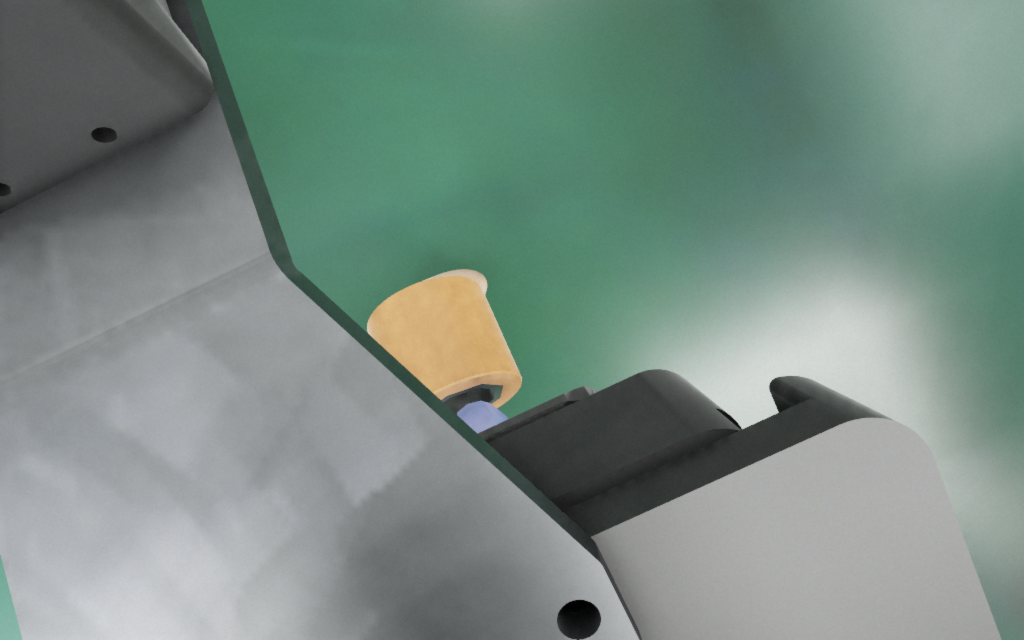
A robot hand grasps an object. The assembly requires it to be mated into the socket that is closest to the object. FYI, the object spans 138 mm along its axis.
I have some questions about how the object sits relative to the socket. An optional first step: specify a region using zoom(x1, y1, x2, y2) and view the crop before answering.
zoom(410, 350, 570, 510)
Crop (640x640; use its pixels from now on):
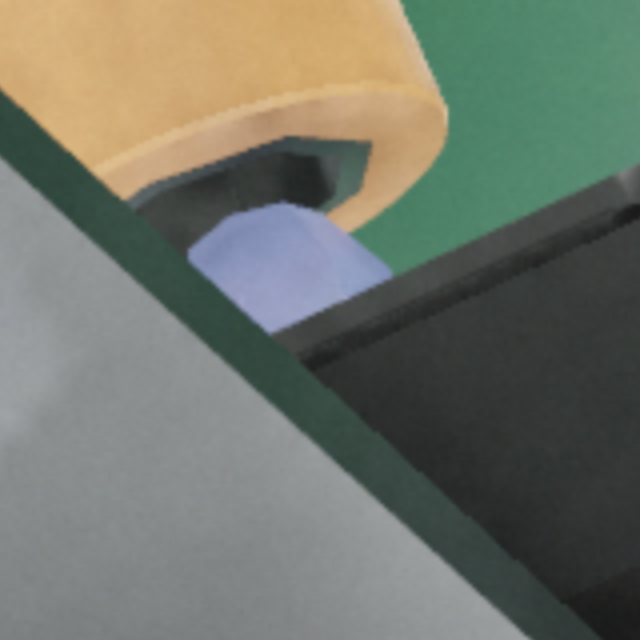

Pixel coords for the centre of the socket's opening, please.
x=212, y=221

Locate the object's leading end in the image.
x=257, y=246

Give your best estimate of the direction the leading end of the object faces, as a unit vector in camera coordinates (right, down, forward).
[-0.31, -0.72, 0.61]

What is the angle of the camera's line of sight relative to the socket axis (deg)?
71.9 deg

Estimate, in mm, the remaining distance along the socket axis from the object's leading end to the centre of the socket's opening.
2.3 mm

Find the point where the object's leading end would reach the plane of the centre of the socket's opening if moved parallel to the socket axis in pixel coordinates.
x=245, y=216

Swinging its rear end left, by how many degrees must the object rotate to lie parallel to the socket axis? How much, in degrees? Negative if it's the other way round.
-2.9

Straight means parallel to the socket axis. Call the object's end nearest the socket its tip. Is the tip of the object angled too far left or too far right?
Too far right

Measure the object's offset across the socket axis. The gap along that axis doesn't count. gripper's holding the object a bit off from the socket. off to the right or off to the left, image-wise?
to the right

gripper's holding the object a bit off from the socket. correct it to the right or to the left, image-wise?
to the left

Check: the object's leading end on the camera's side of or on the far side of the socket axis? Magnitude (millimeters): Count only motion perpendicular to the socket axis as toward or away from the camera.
far side, 1.7 mm

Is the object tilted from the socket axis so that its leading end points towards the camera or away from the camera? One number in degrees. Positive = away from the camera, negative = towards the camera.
13.7

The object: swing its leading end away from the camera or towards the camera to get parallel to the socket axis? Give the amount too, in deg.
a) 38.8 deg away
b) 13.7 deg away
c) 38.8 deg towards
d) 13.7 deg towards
d

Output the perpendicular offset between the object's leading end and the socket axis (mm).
2.8 mm
